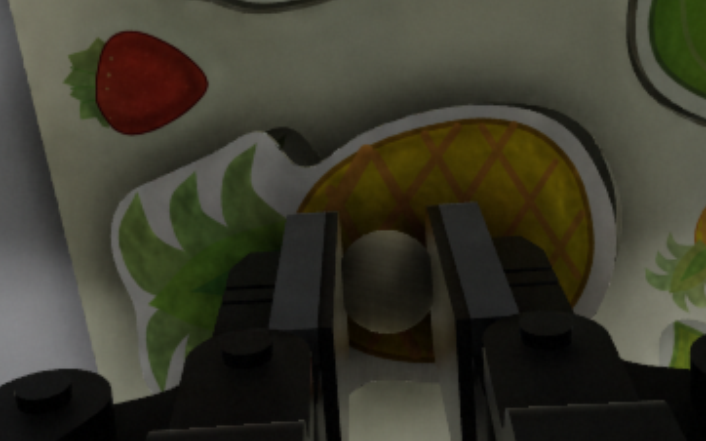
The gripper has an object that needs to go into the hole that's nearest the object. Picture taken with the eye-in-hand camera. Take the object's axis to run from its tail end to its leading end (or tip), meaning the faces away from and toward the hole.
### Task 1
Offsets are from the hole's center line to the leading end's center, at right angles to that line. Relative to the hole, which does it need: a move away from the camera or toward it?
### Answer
away

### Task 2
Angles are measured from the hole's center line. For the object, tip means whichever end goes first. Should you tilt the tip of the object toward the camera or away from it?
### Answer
toward

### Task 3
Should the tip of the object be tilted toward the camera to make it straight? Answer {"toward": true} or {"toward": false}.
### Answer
{"toward": true}

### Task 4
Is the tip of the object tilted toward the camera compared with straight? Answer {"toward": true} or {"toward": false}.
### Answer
{"toward": false}

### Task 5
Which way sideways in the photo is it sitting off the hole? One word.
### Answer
left

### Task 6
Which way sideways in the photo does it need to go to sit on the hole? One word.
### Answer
right
